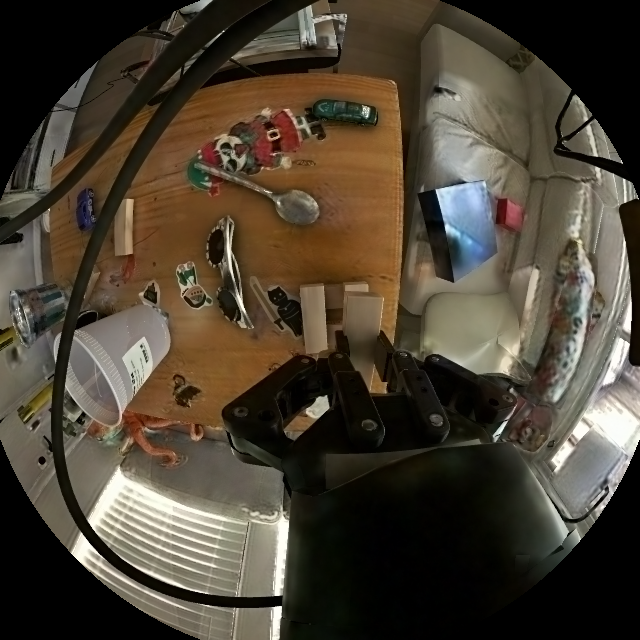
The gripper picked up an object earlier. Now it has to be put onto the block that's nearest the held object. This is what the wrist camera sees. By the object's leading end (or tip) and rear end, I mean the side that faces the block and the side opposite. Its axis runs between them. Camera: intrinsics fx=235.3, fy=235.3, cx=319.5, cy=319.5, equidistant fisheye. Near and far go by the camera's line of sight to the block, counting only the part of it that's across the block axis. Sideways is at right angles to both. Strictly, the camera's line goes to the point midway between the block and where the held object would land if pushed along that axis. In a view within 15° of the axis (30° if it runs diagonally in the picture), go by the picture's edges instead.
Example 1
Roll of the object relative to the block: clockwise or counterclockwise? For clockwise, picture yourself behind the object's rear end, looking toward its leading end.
Clockwise

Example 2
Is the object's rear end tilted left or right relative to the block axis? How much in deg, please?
1 degree left

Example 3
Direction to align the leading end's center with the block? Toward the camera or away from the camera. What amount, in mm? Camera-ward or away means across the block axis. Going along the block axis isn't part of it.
15.4 mm away

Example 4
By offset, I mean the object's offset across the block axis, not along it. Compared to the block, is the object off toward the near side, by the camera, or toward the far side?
Toward the near side, 15.4 mm.

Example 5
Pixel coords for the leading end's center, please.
x=357, y=340

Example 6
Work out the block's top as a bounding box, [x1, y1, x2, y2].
[344, 283, 368, 351]

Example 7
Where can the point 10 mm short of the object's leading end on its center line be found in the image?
x=359, y=346

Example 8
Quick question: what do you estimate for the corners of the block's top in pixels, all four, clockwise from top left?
x=344, y=284, x=368, y=283, x=367, y=349, x=345, y=351

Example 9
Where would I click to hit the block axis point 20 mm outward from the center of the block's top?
x=360, y=326

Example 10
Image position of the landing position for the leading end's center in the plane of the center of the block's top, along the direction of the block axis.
x=345, y=309

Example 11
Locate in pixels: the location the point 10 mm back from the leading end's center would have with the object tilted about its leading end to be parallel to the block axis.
x=359, y=345
